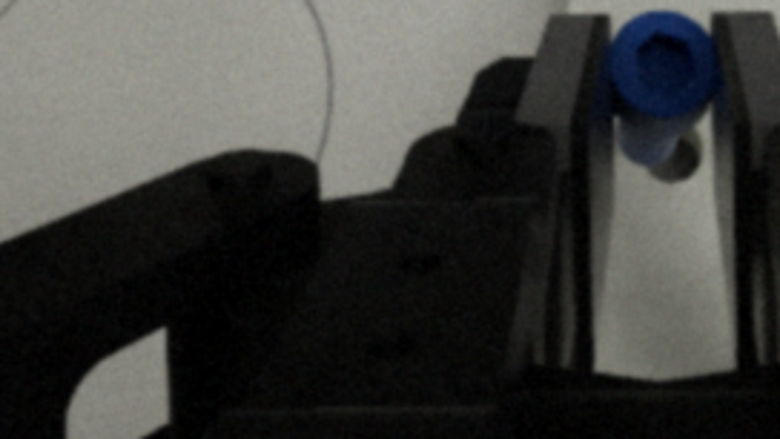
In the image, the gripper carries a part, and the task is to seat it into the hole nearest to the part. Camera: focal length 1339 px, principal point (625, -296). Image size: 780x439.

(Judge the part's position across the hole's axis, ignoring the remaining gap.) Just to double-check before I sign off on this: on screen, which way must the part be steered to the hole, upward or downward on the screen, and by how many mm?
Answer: Upward, 3.4 mm

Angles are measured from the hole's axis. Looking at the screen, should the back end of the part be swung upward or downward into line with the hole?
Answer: downward

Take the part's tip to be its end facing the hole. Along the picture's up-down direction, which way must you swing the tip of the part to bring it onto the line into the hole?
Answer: Upward

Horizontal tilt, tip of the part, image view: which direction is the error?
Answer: Left

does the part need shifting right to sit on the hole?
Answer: yes

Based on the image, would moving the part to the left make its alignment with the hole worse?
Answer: Yes
